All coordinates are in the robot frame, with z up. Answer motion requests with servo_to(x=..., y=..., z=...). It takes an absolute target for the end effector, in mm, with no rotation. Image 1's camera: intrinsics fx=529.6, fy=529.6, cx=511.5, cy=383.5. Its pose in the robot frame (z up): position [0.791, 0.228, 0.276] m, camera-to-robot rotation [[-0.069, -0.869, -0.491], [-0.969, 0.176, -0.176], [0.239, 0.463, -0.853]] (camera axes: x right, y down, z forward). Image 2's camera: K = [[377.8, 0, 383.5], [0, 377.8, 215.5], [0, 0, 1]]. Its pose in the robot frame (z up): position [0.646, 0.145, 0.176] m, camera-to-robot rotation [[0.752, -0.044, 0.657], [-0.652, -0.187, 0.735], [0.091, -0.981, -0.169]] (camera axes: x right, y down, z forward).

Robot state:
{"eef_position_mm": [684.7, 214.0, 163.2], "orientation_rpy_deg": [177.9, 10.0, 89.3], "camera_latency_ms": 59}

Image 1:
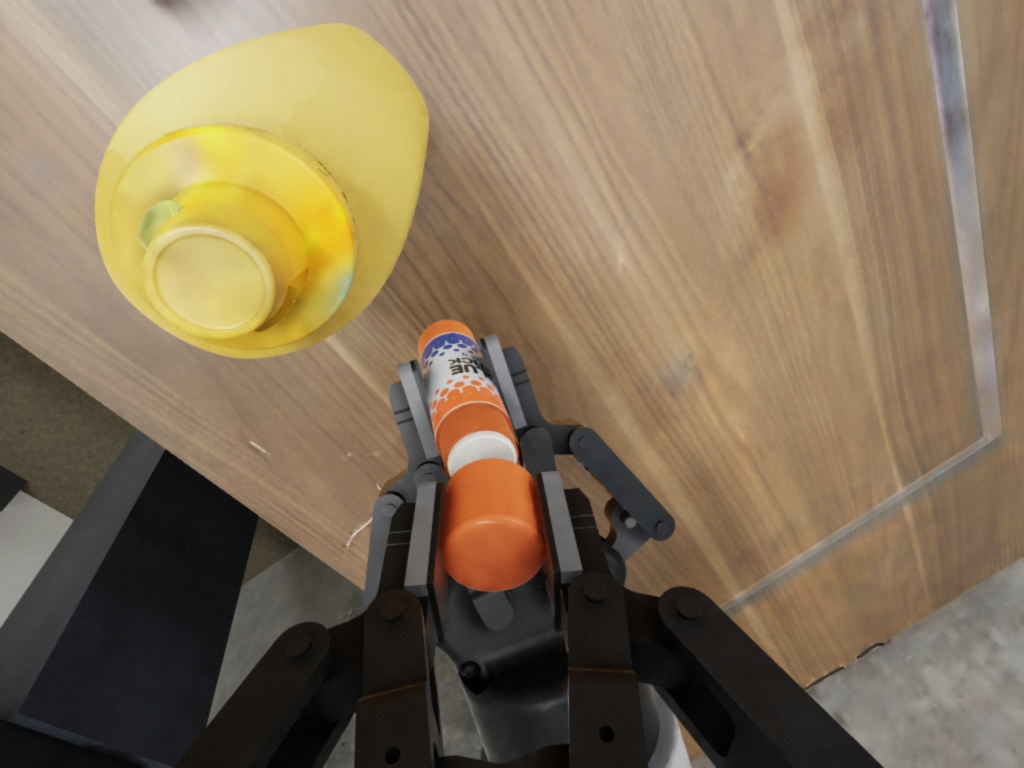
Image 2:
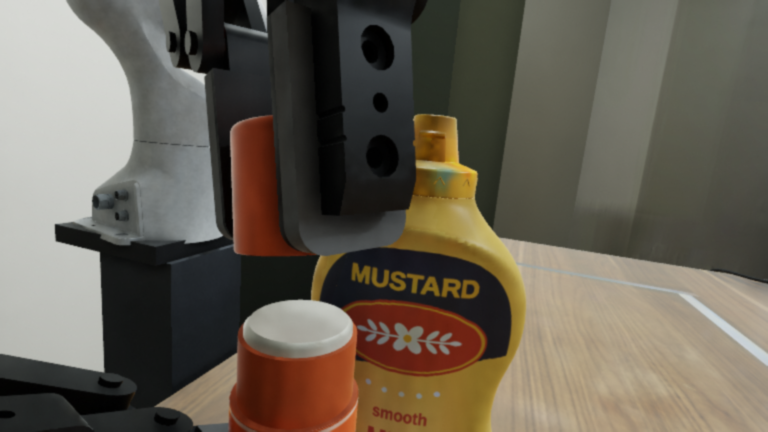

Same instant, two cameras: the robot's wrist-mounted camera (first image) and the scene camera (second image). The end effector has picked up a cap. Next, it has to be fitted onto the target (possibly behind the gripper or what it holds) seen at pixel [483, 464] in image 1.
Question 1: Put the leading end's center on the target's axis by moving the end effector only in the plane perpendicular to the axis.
servo_to(x=684.3, y=213.3, z=163.2)
